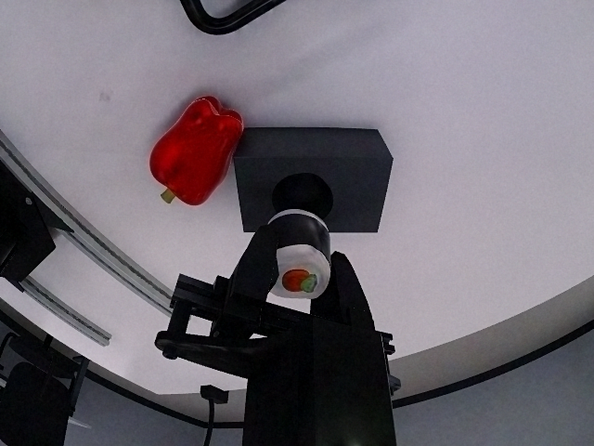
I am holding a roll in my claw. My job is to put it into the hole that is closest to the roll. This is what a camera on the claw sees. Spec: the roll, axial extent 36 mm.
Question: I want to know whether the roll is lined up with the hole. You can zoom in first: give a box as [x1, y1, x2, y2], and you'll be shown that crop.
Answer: [210, 140, 380, 310]
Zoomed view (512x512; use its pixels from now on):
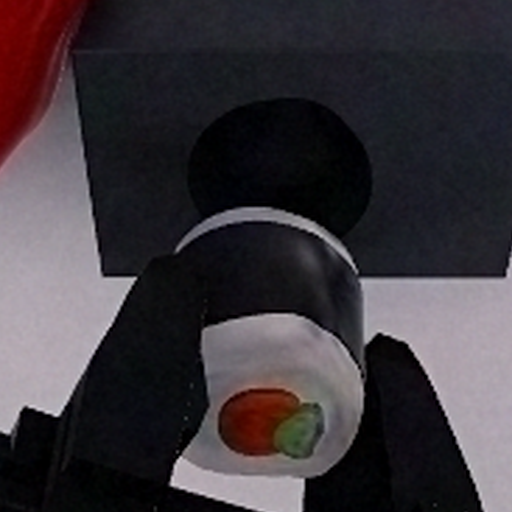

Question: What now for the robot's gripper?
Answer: Move the roll 3.6 mm right and 1.4 mm closer to the camera. Then slide it straight in.
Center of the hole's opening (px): (283, 180)
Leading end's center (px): (265, 278)
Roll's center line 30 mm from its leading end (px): (263, 410)
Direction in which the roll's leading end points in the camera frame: [0.01, -0.65, 0.76]
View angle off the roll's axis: 42.7 degrees
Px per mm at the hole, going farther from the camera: 4.1
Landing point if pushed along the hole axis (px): (265, 186)
